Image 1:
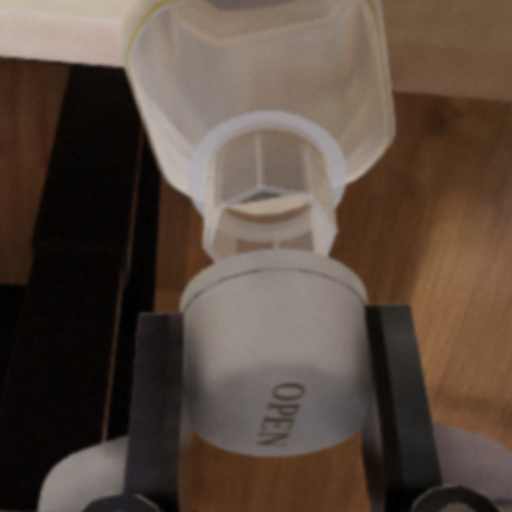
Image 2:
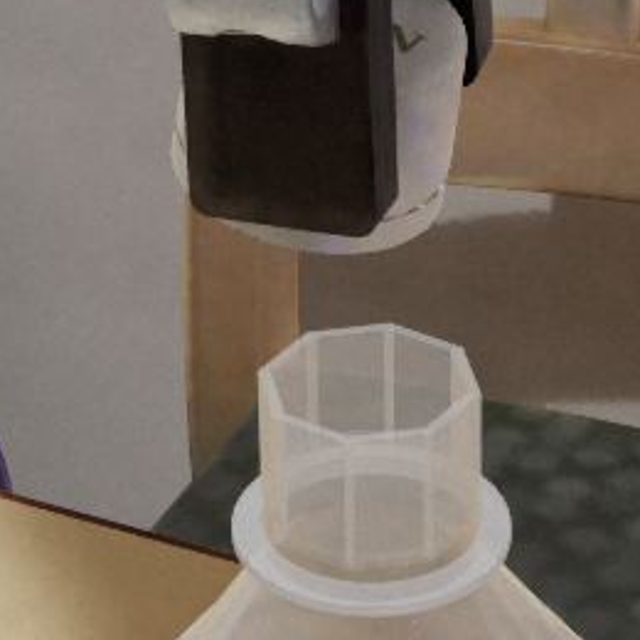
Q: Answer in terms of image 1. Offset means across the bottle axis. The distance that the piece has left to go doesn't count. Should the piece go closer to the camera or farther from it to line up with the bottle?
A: Farther
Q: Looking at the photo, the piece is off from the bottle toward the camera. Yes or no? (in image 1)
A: Yes
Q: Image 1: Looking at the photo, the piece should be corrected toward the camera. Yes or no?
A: No
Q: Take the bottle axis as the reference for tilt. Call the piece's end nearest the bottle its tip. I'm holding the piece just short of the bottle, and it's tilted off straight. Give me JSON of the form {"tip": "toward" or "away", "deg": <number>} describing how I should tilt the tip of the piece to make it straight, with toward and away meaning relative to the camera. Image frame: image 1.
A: {"tip": "away", "deg": 11}
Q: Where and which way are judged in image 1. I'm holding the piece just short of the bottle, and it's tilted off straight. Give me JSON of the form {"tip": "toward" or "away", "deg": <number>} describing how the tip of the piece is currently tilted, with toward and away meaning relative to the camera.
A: {"tip": "toward", "deg": 11}
